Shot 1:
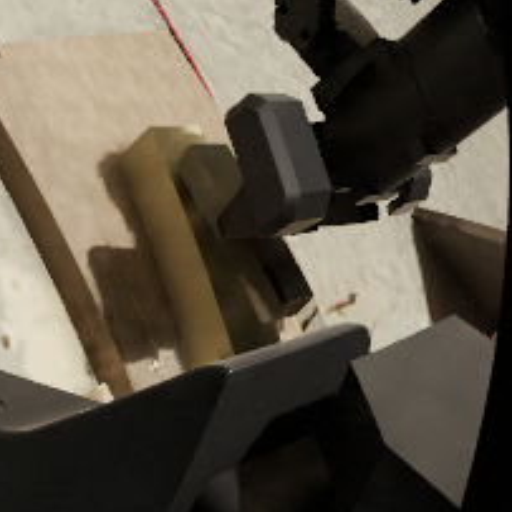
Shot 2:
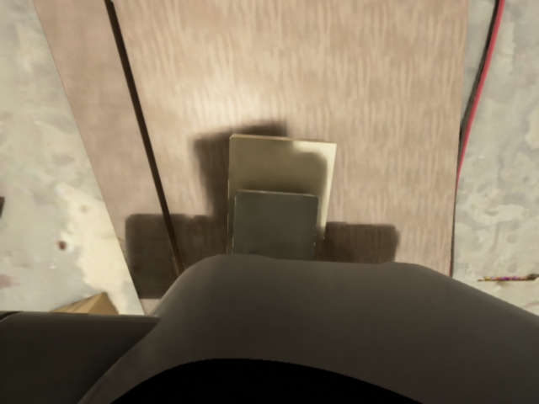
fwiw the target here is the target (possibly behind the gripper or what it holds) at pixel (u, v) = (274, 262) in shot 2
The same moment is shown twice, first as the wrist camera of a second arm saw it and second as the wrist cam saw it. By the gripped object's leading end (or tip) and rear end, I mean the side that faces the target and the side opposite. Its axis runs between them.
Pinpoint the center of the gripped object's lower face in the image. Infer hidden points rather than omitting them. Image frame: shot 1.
[236, 238]
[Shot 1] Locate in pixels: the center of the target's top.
[221, 237]
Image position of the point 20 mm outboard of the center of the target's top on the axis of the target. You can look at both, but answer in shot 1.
[243, 220]
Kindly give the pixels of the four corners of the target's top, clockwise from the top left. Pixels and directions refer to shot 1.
[148, 125], [199, 124], [285, 353], [237, 369]
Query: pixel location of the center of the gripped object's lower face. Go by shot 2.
[267, 285]
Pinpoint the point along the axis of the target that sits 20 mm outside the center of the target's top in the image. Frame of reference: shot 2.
[278, 280]
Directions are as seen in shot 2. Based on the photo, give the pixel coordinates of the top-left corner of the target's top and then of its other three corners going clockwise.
[228, 135], [338, 142], [308, 356], [223, 358]
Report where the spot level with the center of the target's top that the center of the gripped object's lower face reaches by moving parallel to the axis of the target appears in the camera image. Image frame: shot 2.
[265, 272]
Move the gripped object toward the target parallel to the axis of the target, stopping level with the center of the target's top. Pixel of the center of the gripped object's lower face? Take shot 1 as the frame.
[221, 250]
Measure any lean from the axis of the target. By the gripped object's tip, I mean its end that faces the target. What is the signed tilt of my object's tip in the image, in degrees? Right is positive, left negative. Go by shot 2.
-1.8°
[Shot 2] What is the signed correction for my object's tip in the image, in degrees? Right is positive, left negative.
1.8°
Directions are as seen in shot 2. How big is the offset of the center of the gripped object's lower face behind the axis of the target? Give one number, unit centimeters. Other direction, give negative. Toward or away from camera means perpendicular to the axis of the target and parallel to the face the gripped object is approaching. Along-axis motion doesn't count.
0.63
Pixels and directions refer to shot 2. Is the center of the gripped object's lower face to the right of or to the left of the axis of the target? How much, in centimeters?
0.69 cm left
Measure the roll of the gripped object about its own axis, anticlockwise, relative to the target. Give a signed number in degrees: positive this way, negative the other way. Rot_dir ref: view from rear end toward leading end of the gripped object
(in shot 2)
-1.4
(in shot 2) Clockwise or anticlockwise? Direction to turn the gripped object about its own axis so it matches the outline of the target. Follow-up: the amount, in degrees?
1.4 degrees anticlockwise
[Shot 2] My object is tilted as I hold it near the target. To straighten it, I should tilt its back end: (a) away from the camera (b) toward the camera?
a
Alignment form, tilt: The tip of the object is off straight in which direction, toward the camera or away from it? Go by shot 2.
The tip is off straight by 11.1° away from the camera.
